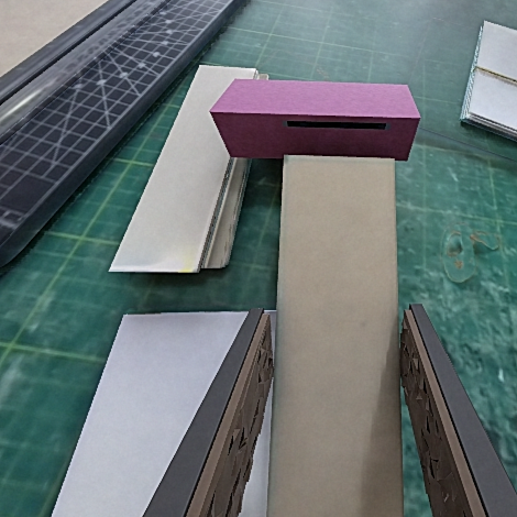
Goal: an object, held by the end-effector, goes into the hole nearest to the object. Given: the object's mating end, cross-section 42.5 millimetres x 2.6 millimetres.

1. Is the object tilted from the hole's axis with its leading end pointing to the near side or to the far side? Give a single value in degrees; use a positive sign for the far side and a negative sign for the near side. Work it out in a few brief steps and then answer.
If it were straight, the object would be seen about 43° from end-on
It's seen about 77° from end-on
Its back end leans 77 - 43 = 34° to the far side, so its leading end points to the near side
Answer: -34
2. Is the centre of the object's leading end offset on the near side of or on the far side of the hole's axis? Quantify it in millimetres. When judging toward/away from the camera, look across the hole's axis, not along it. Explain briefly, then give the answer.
Leading end at (339, 155), hole at (336, 125)
Gap along the axis ≈ 17.9 mm
Pushed straight in, it lands at (340, 128)
Its miss has a component of 3.2 px to the far side
Scale that way ≈ 1.86 px/mm
Offset = 3.2 / 1.86 = 1.7 mm
Answer: Far side, 1.7 mm
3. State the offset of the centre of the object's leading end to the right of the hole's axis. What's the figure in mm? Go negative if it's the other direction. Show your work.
Leading end at (339, 155), hole at (336, 125)
Gap along the axis ≈ 17.9 mm
Pushed straight in, it lands at (340, 128)
Its miss has a component of 3.6 px right
Scale that way ≈ 2.26 px/mm
Offset = 3.6 / 2.26 = 1.6 mm
Answer: 1.6
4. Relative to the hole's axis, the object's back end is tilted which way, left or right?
Right
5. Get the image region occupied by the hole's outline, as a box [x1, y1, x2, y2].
[286, 120, 386, 129]
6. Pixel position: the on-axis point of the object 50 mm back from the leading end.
(338, 295)
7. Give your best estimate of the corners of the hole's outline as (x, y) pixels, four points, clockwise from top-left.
(286, 120), (386, 123), (385, 129), (288, 126)
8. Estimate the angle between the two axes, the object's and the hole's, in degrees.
34°
